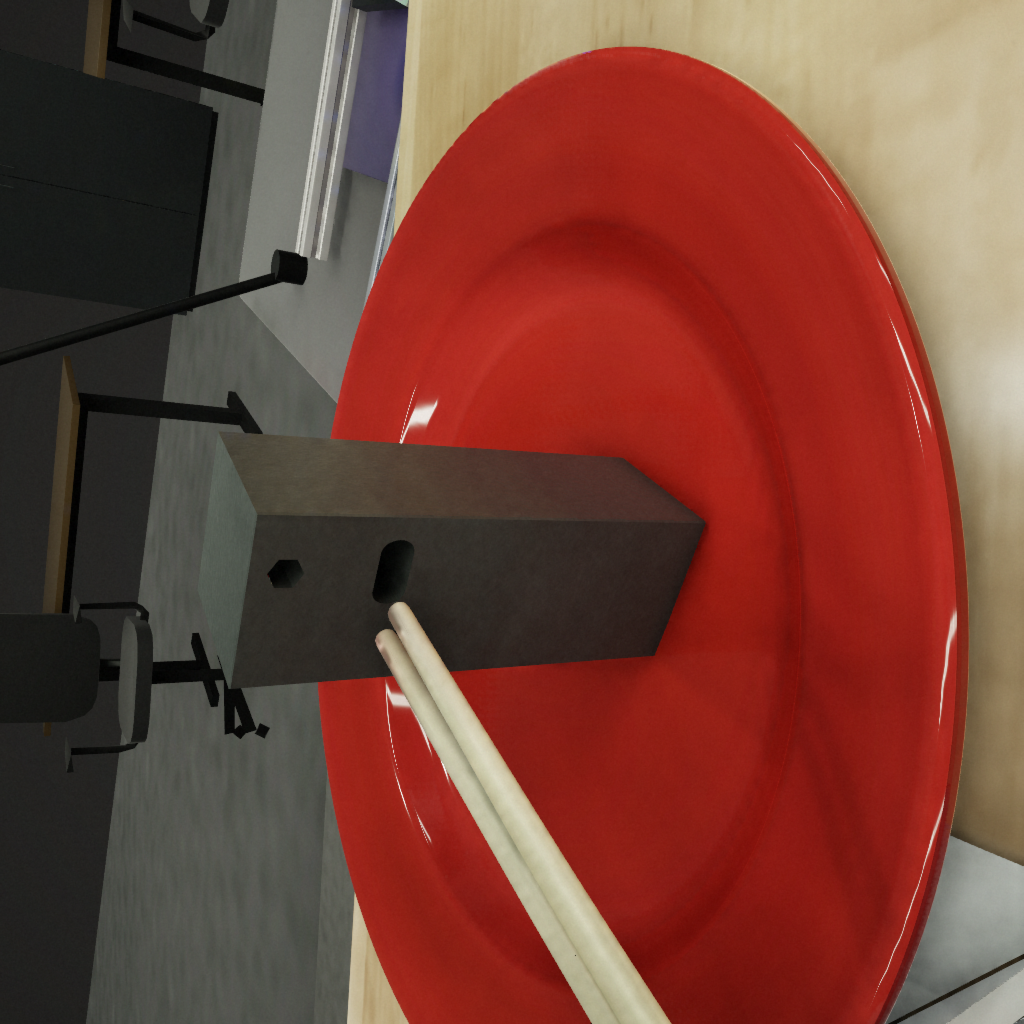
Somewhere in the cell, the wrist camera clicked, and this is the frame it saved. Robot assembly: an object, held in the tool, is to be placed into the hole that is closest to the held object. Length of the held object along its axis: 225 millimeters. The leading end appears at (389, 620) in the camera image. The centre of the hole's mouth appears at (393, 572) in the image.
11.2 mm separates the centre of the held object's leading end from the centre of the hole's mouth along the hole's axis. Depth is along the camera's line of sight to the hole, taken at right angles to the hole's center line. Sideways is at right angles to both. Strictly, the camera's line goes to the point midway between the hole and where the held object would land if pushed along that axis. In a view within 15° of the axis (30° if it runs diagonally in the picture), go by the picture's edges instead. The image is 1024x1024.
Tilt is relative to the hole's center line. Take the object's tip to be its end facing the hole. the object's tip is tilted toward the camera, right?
yes

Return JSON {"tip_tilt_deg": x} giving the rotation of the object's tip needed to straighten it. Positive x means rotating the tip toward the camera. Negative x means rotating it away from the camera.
{"tip_tilt_deg": -20}

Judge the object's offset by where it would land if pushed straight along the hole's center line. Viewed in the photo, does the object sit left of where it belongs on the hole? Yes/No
Yes

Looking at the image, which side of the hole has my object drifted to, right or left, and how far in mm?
Left, 5 mm
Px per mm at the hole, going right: 5.7
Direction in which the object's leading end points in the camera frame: [-0.52, -0.68, 0.51]
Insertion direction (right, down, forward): [-0.44, -0.46, 0.77]
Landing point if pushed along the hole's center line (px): (367, 585)
